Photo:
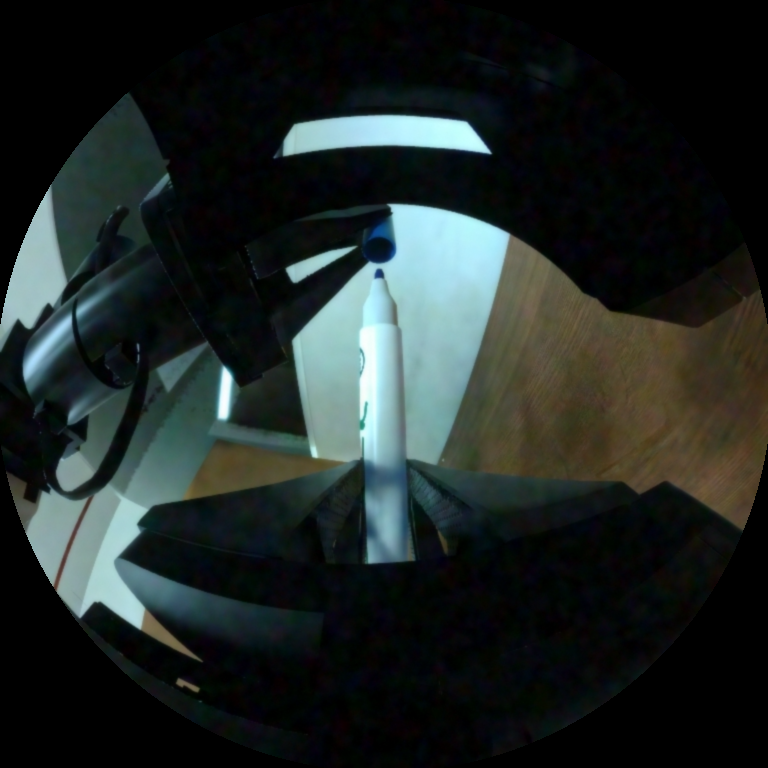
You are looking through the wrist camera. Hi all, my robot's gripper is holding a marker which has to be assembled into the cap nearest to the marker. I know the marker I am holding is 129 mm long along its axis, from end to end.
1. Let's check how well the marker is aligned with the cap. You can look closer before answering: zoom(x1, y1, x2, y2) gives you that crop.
zoom(310, 210, 420, 320)
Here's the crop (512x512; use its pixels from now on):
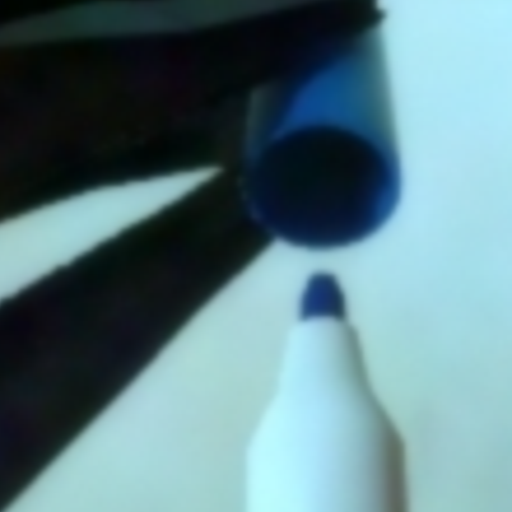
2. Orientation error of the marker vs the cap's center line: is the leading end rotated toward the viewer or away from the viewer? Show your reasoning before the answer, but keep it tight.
Leading end at (322, 273)
20 mm back along its center line: (326, 477)
If it were straight, that would be at (321, 420)
The difference has a component of 69.2 px away from the viewer
At about 9.32 px/mm, that's 69.2 / 9.32 = 7.4 mm
Its back end leans asin(7.4 / 20) = 22° that way, so its leading end points toward the viewer
=> toward
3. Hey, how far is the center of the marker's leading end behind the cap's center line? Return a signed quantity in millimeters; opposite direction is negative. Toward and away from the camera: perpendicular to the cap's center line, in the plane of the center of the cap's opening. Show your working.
Leading end at (322, 273), cap at (321, 186)
Gap along the axis ≈ 14.5 mm
Pushed straight in, it lands at (322, 191)
Its miss has a component of 5.1 px away from the viewer
Scale that way ≈ 8.69 px/mm
Offset = 5.1 / 8.69 = 0.6 mm
=> 0.6
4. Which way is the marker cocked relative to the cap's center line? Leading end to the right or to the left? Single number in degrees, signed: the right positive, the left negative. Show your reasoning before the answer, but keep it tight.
Leading end at (322, 273)
20 mm back along its center line: (326, 477)
If it were straight, that would be at (321, 420)
The difference has a component of 6.2 px to the right
At about 12.78 px/mm, that's 6.2 / 12.78 = 0.5 mm
Its back end leans asin(0.5 / 20) = 1° that way, so its leading end points to the left
=> -1
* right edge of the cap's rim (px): (392, 187)
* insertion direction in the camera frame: [-0.01, -0.86, 0.52]
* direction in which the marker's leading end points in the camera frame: [-0.03, -0.99, 0.16]
